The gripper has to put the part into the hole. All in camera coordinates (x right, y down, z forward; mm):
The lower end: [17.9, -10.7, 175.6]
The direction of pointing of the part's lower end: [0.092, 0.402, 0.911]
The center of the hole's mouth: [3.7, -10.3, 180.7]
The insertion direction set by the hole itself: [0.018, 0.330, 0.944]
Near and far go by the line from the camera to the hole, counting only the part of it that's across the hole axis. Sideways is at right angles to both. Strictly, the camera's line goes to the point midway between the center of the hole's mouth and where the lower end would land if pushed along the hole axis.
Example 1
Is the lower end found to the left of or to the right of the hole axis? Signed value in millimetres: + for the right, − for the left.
14.4
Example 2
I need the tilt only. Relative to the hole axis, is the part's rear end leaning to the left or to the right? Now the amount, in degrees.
4.7 degrees left
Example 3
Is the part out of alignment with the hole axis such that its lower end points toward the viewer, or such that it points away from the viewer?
toward
